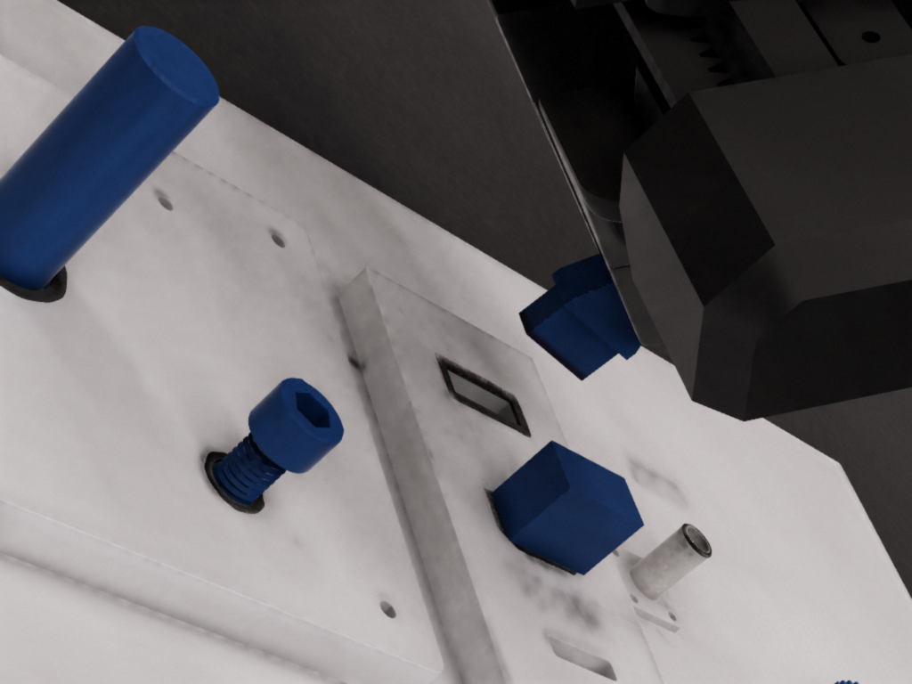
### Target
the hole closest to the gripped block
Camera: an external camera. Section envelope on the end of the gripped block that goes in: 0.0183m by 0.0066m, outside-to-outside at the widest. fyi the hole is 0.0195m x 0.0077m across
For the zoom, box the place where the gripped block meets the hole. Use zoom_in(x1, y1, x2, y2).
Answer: zoom_in(400, 270, 640, 510)
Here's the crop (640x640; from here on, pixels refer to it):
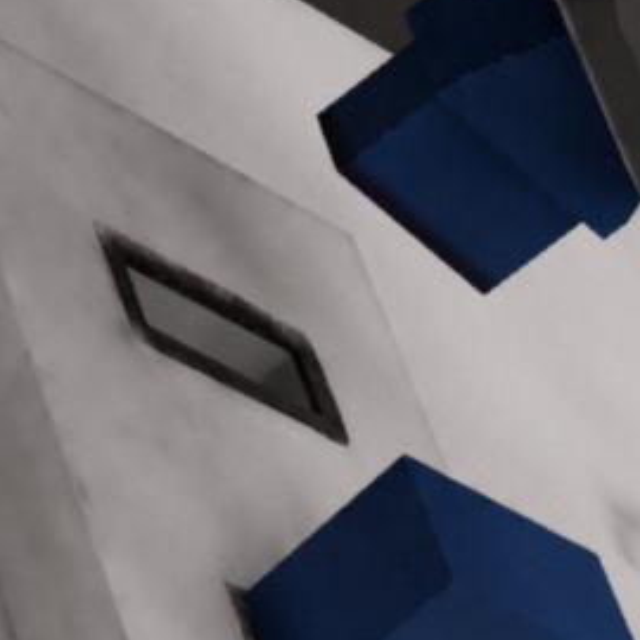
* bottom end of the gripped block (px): (400, 206)
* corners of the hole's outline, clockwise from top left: (120, 252), (297, 346), (325, 418), (147, 325)
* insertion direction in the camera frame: [-0.68, 0.63, 0.37]
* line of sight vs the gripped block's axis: 75 degrees
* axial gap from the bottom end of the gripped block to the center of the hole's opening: 16.8 mm
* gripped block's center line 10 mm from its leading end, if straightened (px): (496, 120)
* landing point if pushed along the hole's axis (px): (243, 347)
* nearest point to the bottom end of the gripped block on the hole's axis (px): (381, 194)
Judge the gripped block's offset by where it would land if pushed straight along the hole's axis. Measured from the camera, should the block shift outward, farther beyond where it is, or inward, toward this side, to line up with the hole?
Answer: Inward
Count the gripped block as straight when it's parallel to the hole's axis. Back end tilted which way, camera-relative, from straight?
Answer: Away from the camera.
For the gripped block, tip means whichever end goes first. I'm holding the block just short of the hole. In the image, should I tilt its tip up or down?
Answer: Down
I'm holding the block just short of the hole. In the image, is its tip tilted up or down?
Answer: Up
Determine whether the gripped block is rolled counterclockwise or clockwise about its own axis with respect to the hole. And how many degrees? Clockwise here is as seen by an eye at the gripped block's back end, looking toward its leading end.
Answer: 5 degrees clockwise
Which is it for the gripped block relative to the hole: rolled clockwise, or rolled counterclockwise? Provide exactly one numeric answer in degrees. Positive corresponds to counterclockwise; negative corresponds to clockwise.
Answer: -5
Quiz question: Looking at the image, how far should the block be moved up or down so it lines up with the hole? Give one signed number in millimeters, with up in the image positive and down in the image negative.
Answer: +1.6 mm
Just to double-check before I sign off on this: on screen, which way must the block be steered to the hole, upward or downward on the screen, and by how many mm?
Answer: Upward, 1.6 mm
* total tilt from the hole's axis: 7 degrees
